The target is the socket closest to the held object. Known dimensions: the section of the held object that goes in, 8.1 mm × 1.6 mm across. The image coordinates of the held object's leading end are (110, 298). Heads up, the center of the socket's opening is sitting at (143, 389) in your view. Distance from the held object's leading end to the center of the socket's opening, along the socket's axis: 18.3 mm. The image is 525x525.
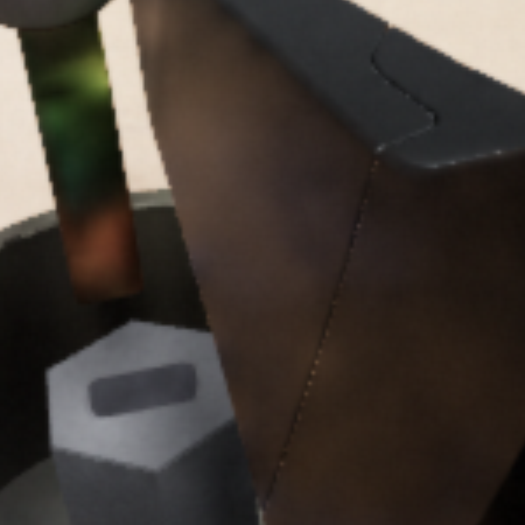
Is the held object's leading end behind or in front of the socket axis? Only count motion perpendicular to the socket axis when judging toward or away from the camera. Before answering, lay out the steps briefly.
Leading end at (110, 298), socket at (143, 389)
Gap along the axis ≈ 18.3 mm
Pushed straight in, it lands at (131, 406)
Its miss has a component of 14.2 px toward the viewer
Scale that way ≈ 5.53 px/mm
Offset = 14.2 / 5.53 = 2.6 mm
So: in front
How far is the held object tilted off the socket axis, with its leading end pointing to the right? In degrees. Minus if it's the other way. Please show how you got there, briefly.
Leading end at (110, 298)
30 mm back along its center line: (67, 78)
If it were straight, that would be at (64, 76)
The difference has a component of 2.5 px to the right
At about 9.87 px/mm, that's 2.5 / 9.87 = 0.3 mm
Its rear end leans asin(0.3 / 30) = 1° that way, so its leading end points to the left
So: -1
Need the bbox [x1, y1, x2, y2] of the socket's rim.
[88, 362, 197, 417]
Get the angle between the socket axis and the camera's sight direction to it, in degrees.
45°
